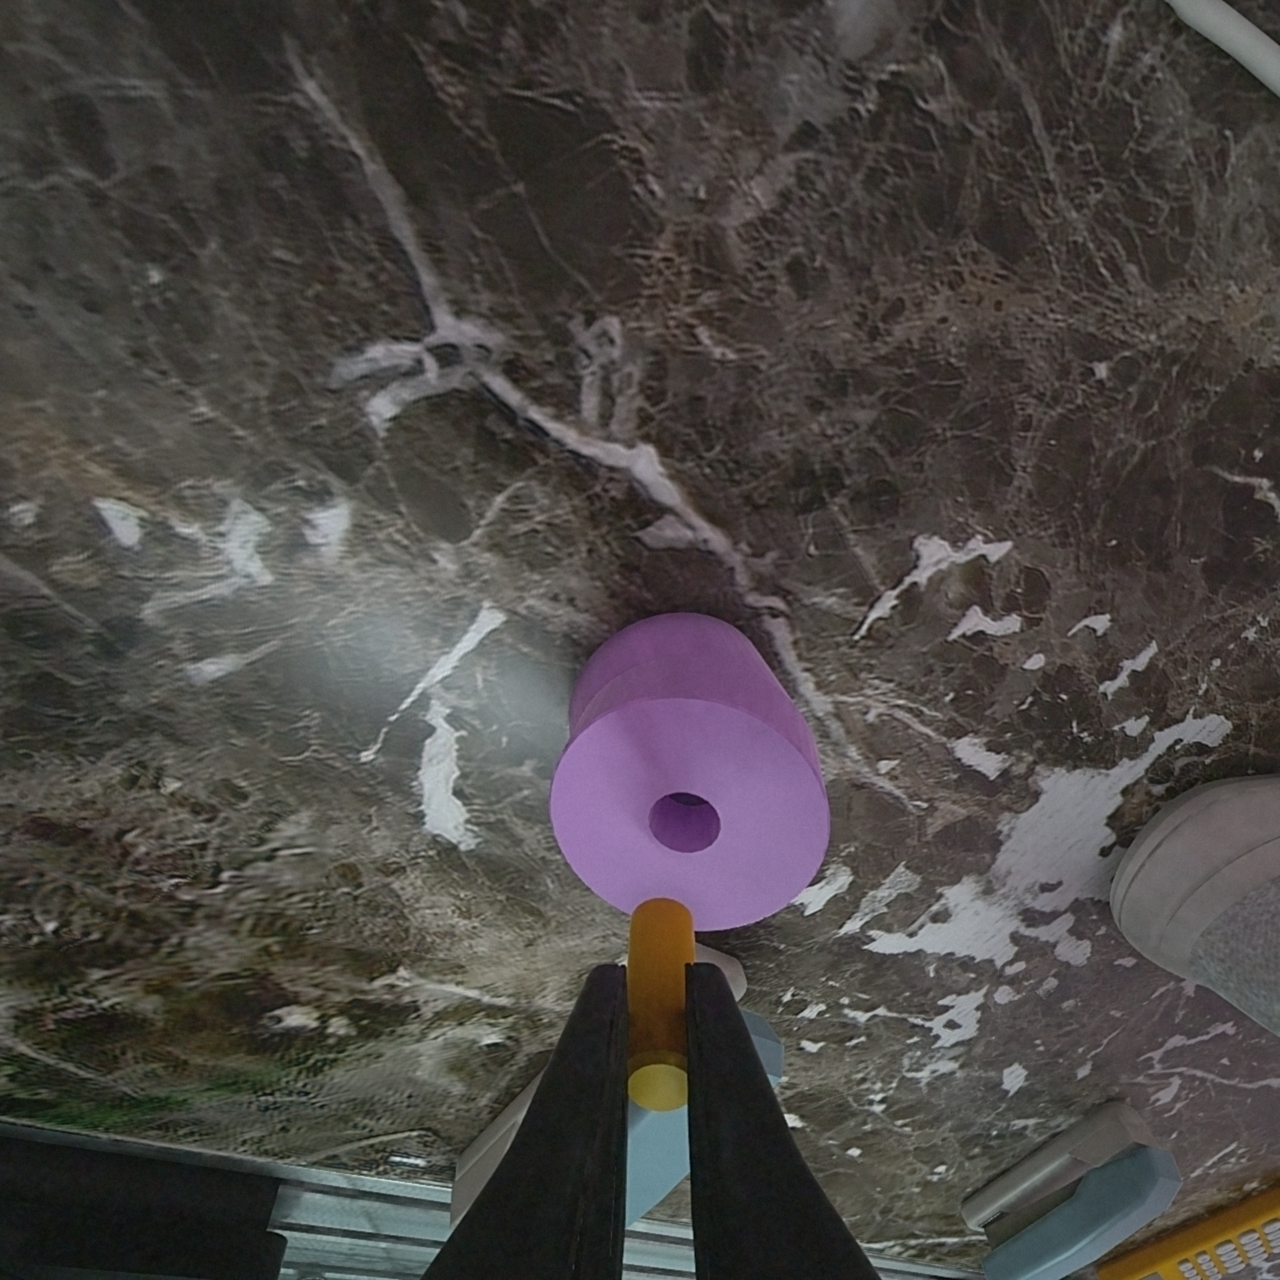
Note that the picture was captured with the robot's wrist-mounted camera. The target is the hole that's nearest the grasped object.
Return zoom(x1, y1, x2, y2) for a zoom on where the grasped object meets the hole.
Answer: zoom(430, 680, 840, 1090)
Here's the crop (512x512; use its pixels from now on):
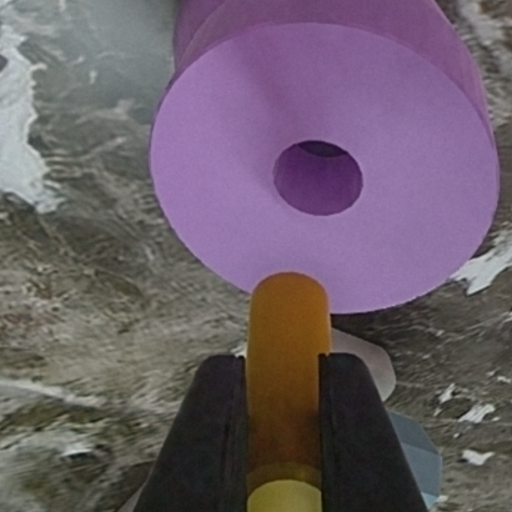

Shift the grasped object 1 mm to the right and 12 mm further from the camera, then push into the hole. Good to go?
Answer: Not yet. That move goes the wrong way. Swing the grasped object's rear end 7° to the left, pivoting on its leading end. Shift the grasped object 1 mm to the right and 12 mm nearer to the camera. Then push it straight in.

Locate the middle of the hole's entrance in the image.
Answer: [317, 178]

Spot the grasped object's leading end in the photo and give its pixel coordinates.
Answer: [289, 297]

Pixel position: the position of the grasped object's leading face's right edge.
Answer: [328, 301]

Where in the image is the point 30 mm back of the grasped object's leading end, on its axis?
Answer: [288, 492]

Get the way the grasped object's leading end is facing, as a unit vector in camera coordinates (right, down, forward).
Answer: [0.04, -0.33, 0.94]

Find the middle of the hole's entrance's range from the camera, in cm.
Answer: 13.3 cm

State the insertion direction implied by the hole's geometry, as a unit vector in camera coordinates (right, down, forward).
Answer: [0.16, -0.35, 0.92]

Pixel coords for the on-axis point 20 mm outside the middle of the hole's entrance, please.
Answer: [304, 267]

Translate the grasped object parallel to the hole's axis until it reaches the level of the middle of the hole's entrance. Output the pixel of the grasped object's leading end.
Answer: [300, 233]
